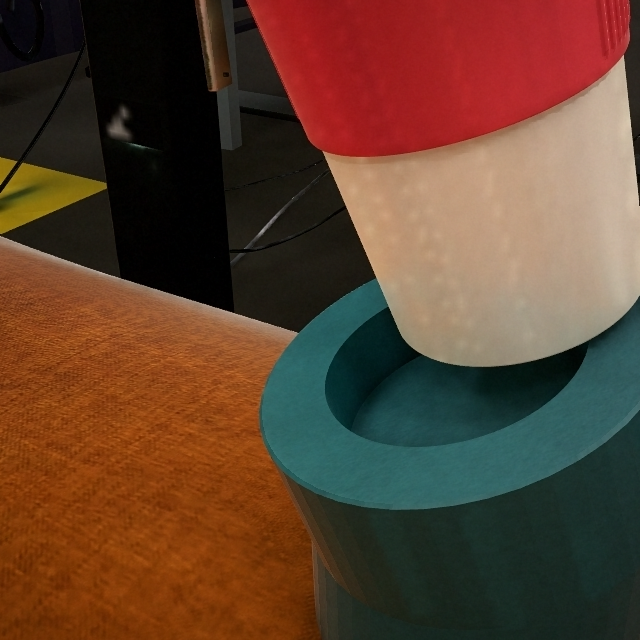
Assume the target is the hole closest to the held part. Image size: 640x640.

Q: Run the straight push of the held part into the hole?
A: Not yet. Shift the held part 21.4 mm left and 15.9 mm to the near side. Then slide it straight in.
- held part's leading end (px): [516, 291]
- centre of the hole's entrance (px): [451, 353]
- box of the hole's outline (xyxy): [325, 276, 588, 446]
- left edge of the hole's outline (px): [324, 389]
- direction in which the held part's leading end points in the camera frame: [0.32, 0.81, 0.50]
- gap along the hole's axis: 2.8 mm
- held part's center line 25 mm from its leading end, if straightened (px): [495, 213]
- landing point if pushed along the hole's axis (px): [519, 299]
